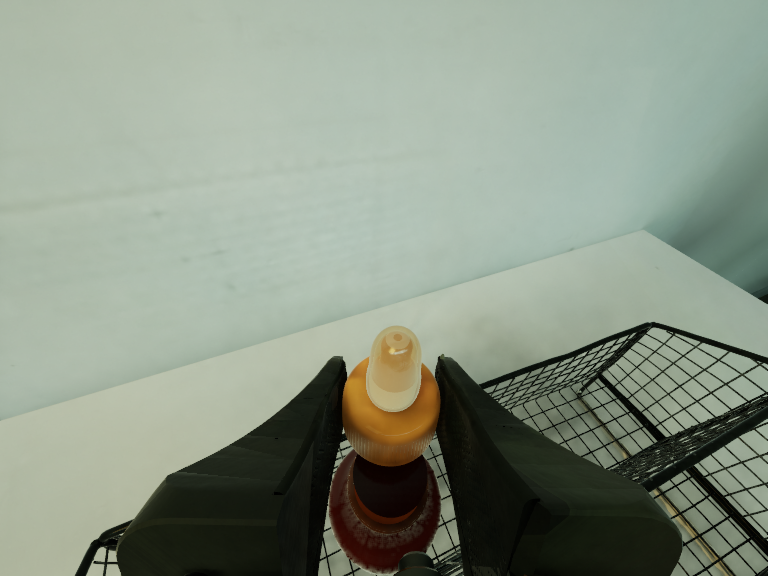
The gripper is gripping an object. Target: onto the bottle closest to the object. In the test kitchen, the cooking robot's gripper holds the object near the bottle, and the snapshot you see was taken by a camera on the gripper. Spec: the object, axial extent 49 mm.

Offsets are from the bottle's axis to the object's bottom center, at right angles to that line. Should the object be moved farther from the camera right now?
No
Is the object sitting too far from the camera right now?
Yes
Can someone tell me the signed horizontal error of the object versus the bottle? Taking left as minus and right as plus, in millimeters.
-2.2 mm
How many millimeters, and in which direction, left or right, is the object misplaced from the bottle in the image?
2.2 mm, left
